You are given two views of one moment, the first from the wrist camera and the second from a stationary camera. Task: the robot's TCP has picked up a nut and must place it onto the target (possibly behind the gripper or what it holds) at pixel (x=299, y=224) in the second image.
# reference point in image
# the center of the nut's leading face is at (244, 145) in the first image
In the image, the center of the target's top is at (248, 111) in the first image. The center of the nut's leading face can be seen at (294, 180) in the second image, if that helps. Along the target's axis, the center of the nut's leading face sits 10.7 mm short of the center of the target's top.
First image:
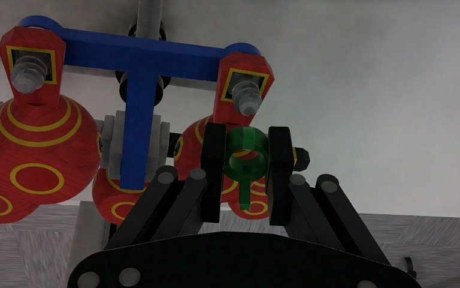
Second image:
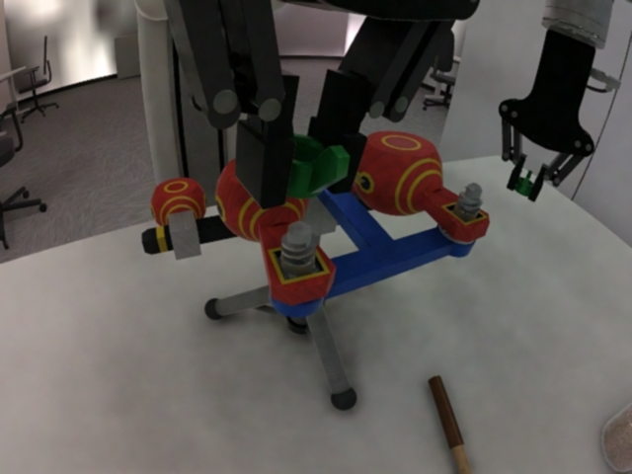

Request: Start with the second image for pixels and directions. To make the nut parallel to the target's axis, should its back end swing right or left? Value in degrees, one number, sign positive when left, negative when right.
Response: +8
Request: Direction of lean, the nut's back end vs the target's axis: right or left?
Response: right
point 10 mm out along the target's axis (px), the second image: (301, 195)
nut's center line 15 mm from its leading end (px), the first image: (246, 170)
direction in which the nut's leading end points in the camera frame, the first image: [0.00, -0.59, 0.81]
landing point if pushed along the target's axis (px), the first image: (242, 126)
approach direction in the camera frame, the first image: [-0.06, -0.71, 0.71]
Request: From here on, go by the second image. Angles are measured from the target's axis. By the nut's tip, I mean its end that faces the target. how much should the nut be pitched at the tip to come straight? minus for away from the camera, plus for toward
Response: +5°
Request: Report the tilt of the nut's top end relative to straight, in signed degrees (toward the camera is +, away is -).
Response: +5°
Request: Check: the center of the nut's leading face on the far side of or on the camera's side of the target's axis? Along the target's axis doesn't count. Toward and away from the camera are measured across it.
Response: far side
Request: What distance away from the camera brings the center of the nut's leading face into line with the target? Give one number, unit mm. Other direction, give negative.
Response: -7.1
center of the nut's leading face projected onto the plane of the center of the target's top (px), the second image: (292, 210)
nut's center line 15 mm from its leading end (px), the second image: (305, 135)
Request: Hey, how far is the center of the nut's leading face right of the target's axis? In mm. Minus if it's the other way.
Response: -2.4
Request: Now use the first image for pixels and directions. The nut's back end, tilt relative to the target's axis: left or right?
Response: left
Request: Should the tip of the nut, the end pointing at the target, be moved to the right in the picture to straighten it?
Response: No
